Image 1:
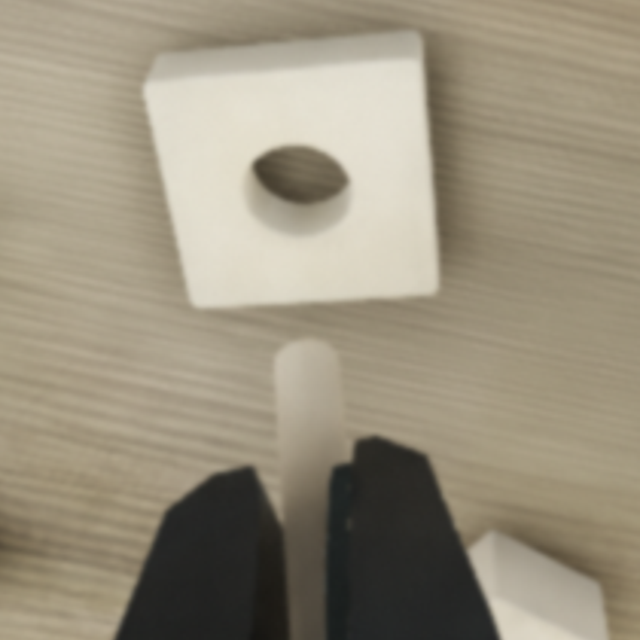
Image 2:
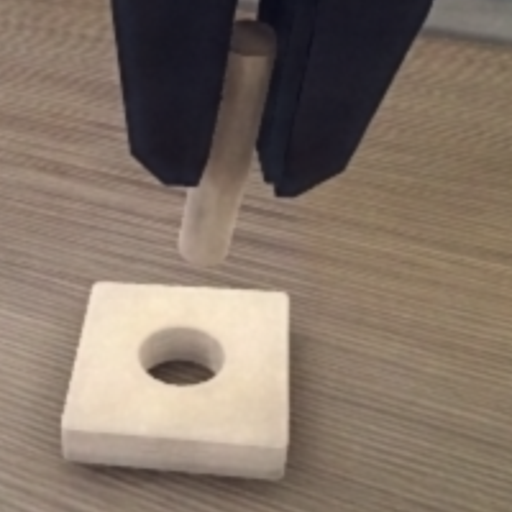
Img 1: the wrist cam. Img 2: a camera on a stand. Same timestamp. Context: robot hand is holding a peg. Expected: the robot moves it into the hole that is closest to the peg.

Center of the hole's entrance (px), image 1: (297, 193)
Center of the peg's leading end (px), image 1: (306, 357)
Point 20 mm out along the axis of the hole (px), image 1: (285, 268)
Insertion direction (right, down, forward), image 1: [0.06, -0.52, 0.85]
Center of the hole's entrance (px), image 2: (181, 353)
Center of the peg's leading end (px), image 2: (202, 249)
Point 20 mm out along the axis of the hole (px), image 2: (184, 278)
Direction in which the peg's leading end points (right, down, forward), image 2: [-0.02, 0.62, 0.78]
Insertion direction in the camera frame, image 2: [0.07, 0.77, 0.64]
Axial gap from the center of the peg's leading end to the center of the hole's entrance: 32.2 mm
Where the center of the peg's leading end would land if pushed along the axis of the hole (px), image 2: (196, 377)
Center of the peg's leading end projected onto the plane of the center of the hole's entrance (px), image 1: (323, 225)

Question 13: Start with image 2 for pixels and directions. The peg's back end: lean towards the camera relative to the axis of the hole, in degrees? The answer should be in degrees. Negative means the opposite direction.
11

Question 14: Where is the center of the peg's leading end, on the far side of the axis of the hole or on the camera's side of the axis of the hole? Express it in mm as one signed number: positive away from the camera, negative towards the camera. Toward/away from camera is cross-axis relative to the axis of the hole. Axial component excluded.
-6.6

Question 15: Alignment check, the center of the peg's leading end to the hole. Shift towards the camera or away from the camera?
Away

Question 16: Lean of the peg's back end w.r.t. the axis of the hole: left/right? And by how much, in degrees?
7 deg right

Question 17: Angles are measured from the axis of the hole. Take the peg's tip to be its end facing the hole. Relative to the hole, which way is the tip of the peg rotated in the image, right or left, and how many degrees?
Left, 7 degrees

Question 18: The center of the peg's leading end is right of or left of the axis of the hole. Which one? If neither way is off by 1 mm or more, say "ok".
Right

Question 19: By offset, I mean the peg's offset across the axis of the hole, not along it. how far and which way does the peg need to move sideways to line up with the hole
3.1 mm left
